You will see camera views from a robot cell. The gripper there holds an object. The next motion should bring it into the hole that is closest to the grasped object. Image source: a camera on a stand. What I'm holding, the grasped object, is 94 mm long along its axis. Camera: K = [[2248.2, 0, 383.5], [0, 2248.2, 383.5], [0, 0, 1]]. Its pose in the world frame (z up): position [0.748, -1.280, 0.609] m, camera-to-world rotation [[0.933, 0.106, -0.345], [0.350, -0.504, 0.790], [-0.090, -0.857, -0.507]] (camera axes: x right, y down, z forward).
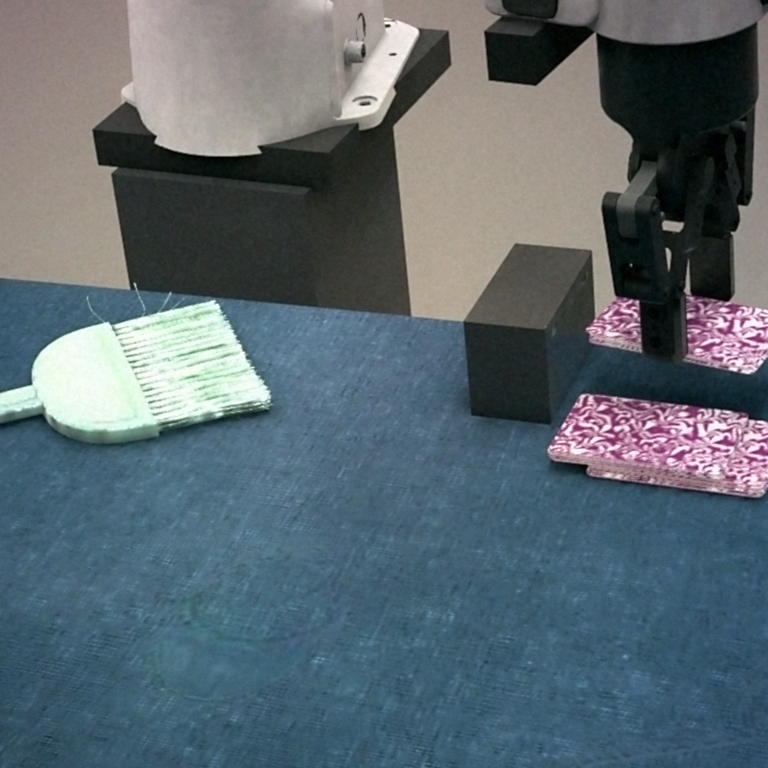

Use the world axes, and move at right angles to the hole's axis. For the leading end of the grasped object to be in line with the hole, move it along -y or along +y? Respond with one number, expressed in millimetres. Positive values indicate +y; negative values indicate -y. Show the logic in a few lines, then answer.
Move down in the image ≈ -2.0 mm, along [0.00, -0.50, -0.87]
Move farther from the camera ≈ -1.7 mm, along [0.00, 0.87, -0.50]
y: -2.0 × -0.5 + -1.7 × 0.87 = -0.5 mm
Answer: -0.5
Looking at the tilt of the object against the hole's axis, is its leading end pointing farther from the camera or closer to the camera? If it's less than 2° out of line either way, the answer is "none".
farther
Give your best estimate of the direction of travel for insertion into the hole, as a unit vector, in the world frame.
[-1.00, 0.00, 0.00]
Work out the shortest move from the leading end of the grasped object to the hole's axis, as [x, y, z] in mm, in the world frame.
[0.0, -0.5, 2.5]
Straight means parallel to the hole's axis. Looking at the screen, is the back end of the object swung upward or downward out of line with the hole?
downward
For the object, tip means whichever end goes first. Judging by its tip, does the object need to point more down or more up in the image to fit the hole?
down
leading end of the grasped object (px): (605, 310)
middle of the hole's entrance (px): (570, 303)
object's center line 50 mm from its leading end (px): (696, 328)
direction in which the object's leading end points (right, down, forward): [-0.88, -0.20, 0.44]
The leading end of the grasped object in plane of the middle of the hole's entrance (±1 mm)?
no
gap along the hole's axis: 18.8 mm
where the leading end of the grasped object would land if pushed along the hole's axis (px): (570, 306)
